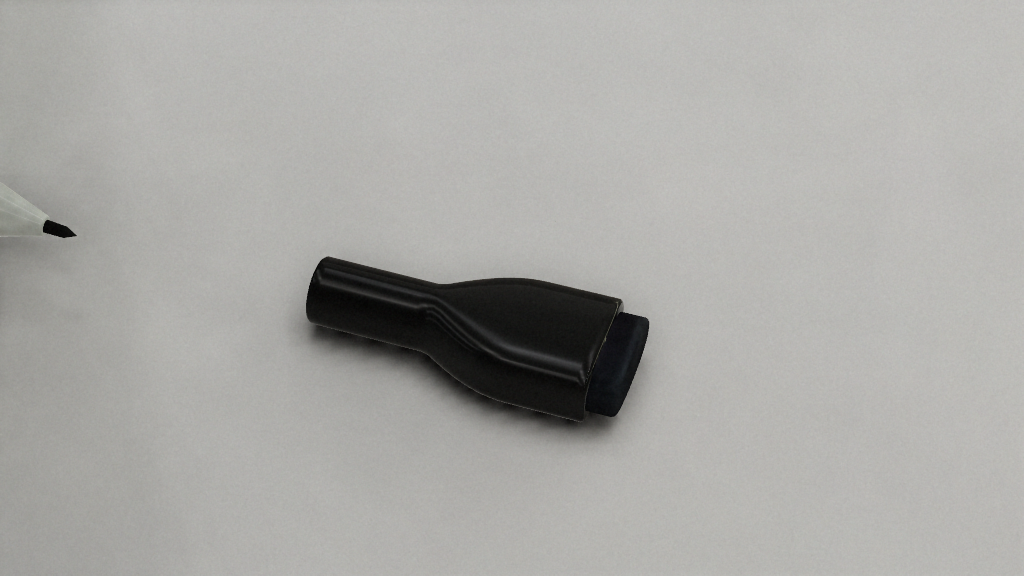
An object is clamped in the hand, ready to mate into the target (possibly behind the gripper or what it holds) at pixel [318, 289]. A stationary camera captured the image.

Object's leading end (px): (77, 236)
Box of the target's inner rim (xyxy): [306, 260, 329, 317]
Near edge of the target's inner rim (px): (309, 287)
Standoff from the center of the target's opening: 33.8 mm
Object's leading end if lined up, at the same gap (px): (105, 235)
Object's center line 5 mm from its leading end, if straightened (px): (45, 228)
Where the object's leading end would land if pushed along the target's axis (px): (295, 291)
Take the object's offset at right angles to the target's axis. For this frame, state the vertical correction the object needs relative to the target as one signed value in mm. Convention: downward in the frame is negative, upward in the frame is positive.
+1.0 mm
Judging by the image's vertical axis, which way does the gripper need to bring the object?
Up
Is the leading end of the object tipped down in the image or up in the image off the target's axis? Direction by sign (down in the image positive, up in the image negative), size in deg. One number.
3
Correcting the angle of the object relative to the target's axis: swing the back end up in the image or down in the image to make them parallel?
Down
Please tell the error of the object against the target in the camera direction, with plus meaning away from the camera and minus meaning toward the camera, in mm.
-10.4 mm
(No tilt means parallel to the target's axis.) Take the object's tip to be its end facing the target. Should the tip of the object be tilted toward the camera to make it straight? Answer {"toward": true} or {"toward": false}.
{"toward": true}
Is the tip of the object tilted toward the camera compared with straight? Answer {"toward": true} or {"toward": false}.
{"toward": false}
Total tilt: 5°
